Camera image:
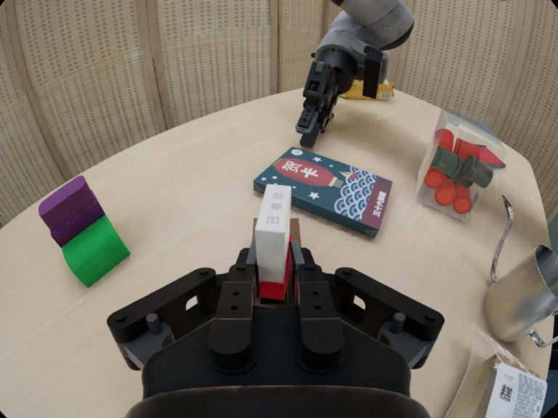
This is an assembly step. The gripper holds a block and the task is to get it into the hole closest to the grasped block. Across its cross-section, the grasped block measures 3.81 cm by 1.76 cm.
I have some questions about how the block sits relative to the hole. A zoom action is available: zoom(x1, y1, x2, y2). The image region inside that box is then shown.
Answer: zoom(190, 160, 370, 340)
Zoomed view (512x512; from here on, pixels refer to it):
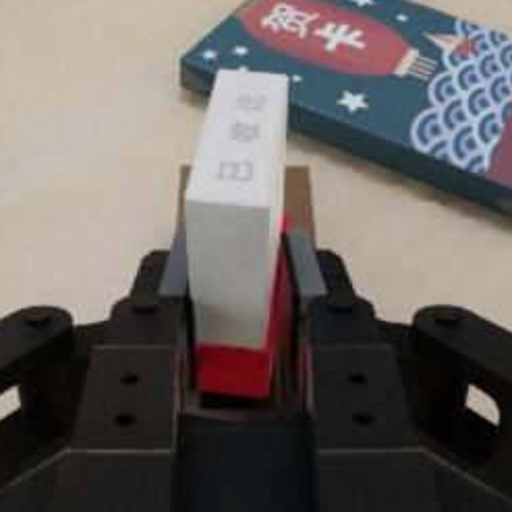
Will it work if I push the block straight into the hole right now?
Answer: No. Twist the block 8° anticlockwise, as seen from its rear end. Then push it straight in.
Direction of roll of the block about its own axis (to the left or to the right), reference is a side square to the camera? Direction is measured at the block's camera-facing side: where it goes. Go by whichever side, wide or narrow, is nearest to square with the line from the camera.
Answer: Left
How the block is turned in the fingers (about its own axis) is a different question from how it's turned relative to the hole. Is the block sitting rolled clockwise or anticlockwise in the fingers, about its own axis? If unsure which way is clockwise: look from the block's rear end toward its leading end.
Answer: Clockwise
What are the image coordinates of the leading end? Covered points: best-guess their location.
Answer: (240, 324)
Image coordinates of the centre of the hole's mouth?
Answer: (239, 337)
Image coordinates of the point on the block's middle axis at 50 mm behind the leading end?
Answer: (240, 189)
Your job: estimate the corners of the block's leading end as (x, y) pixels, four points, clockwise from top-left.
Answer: (216, 258), (284, 266), (267, 398), (190, 389)
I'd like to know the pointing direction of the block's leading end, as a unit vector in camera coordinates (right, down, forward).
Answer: [-0.02, 0.72, 0.69]
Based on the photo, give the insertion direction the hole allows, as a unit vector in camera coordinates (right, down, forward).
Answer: [-0.02, 0.71, 0.70]
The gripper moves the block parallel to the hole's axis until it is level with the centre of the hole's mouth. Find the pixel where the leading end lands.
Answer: (240, 336)
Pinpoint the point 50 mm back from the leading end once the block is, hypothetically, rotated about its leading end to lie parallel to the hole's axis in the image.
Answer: (242, 191)
